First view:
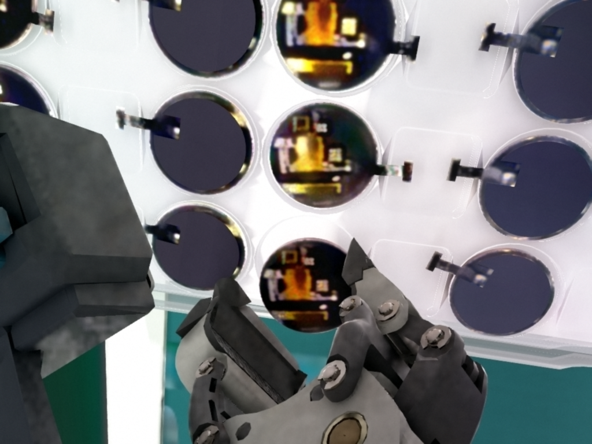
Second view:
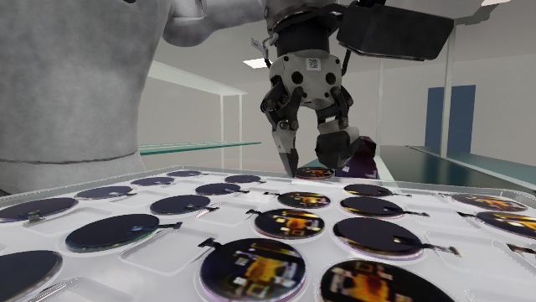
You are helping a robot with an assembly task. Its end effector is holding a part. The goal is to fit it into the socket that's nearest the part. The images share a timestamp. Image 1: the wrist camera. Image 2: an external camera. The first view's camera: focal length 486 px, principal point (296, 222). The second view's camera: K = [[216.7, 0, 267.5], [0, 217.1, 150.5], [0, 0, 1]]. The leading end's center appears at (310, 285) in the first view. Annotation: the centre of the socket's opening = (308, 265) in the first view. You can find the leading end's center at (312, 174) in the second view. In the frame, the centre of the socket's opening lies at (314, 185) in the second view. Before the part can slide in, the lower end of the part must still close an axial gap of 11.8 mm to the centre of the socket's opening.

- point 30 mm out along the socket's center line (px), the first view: (301, 300)
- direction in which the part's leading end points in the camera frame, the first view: [0.09, -0.32, 0.94]
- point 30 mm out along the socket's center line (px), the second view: (315, 158)
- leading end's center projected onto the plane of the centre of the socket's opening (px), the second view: (312, 184)
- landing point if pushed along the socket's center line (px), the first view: (312, 272)

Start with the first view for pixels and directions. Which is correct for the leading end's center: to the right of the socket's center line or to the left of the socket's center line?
right

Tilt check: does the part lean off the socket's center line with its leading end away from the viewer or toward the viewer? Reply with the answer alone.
away

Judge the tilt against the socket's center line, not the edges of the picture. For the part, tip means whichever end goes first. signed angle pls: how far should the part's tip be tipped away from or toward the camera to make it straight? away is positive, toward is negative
-5°

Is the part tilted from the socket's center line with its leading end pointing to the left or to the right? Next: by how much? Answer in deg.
0°

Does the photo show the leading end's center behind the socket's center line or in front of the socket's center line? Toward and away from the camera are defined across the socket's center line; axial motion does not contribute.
behind

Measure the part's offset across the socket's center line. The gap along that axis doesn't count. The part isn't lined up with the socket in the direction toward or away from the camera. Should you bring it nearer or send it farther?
Nearer

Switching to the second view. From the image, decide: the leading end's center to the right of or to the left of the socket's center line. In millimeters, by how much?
2.0 mm left

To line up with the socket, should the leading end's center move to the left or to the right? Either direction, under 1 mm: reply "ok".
right
